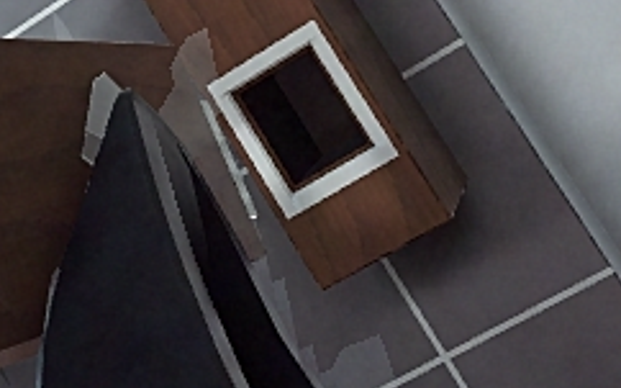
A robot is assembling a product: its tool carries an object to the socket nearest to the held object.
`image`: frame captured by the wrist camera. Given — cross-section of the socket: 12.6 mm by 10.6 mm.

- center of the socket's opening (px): [300, 119]
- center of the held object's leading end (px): [202, 175]
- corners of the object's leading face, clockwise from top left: [146, 143], [216, 108], [260, 208], [187, 243]
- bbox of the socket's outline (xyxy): [231, 46, 372, 193]
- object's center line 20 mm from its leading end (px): [118, 190]
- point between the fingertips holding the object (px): [51, 168]
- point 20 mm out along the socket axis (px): [258, 159]
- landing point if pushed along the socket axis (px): [269, 118]
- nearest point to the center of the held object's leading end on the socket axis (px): [238, 177]
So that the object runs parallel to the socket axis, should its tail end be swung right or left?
right
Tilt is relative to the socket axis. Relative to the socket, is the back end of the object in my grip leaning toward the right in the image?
No
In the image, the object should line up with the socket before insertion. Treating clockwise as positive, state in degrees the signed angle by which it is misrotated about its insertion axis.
+5°
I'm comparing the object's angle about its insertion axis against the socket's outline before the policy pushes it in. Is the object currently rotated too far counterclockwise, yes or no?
No.
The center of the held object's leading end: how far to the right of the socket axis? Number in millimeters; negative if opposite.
-3.8
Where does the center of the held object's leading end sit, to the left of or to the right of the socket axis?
left
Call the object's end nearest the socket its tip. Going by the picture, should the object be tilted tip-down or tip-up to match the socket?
tip-up
